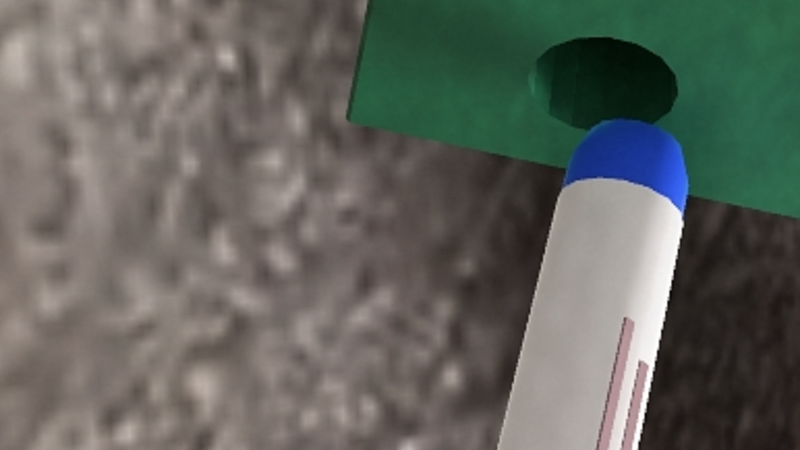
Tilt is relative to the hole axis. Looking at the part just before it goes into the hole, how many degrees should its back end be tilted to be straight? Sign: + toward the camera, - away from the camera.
+6°
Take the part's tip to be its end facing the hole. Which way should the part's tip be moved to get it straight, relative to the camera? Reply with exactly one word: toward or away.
away
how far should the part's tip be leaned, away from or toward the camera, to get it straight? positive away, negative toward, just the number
+6°
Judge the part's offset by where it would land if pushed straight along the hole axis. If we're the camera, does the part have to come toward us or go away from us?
toward us
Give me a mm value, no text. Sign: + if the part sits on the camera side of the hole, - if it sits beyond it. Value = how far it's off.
-2
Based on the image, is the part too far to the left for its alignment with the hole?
No
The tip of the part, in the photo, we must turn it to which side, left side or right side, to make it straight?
left
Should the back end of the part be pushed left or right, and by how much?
Right, 7°
